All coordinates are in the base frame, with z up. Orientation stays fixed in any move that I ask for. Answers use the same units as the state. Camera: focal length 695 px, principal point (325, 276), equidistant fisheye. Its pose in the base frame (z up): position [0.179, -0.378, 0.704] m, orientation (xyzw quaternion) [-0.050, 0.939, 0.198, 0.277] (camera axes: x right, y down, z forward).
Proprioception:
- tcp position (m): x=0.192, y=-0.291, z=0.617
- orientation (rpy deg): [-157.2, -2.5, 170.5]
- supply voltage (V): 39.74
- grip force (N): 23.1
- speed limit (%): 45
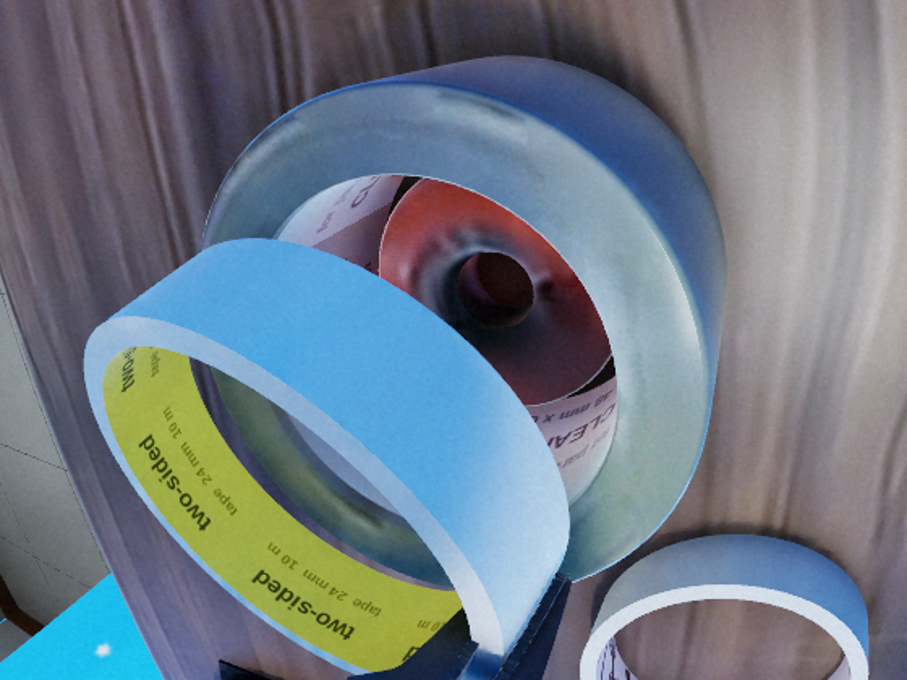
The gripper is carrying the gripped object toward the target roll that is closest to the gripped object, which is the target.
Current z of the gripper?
0.617 m
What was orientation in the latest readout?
[-157.2, -2.5, 170.5]
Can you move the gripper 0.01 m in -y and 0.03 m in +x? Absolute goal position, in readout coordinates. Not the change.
x=0.222, y=-0.301, z=0.617
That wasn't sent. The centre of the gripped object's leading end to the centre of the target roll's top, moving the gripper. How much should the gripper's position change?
x=-0.007, y=-0.011, z=-0.014
